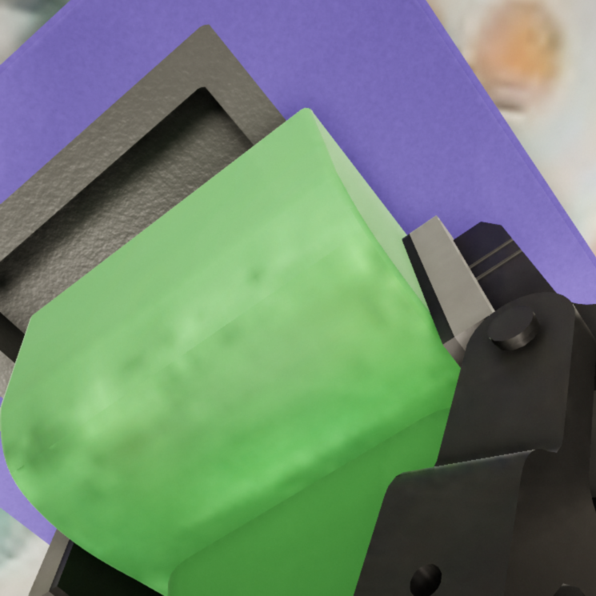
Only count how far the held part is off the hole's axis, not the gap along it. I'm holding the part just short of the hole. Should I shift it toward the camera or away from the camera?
I should shift it away from the camera.
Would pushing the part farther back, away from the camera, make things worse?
No
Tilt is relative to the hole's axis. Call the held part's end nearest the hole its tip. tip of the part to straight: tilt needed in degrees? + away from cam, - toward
+14°
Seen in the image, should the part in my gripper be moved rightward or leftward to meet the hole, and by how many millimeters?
Leftward, 15.7 mm
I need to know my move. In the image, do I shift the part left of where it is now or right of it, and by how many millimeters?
Left of it, 15.7 mm
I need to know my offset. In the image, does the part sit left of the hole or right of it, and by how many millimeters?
Right of it, 15.7 mm
